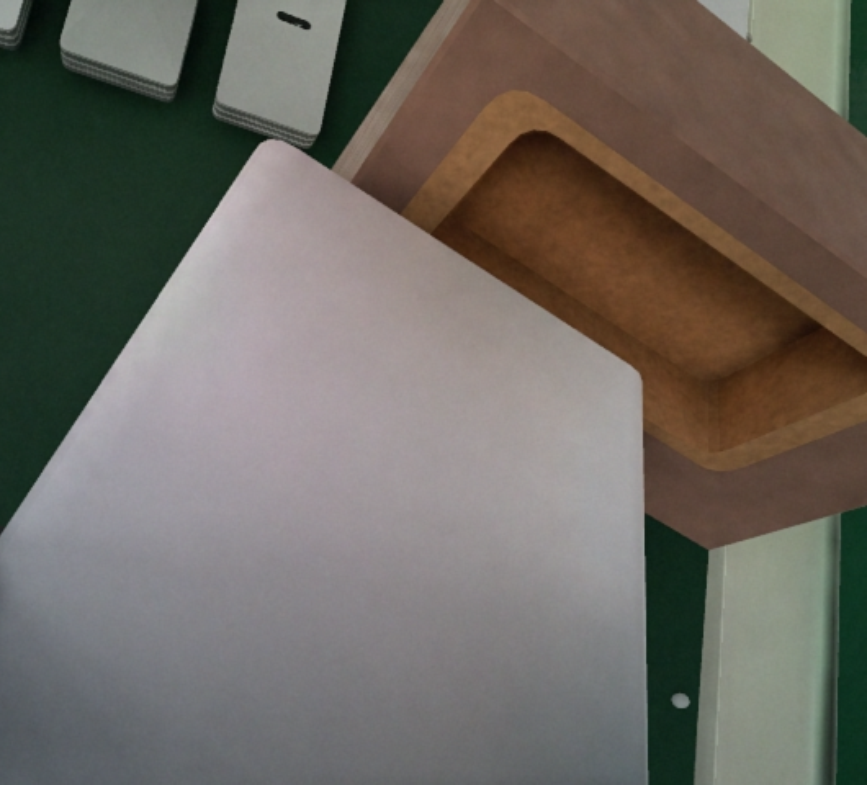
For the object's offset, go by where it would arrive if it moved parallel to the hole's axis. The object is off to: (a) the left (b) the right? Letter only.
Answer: a
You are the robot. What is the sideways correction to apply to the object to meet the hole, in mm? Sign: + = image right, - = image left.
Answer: +26.5 mm
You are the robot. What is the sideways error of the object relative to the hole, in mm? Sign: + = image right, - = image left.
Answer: -26.5 mm
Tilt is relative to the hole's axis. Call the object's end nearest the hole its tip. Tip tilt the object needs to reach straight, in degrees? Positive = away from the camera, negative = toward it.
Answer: -3.4°
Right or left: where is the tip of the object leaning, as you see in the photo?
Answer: left
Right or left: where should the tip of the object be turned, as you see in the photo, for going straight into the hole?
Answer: right
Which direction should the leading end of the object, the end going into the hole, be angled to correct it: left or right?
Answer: right
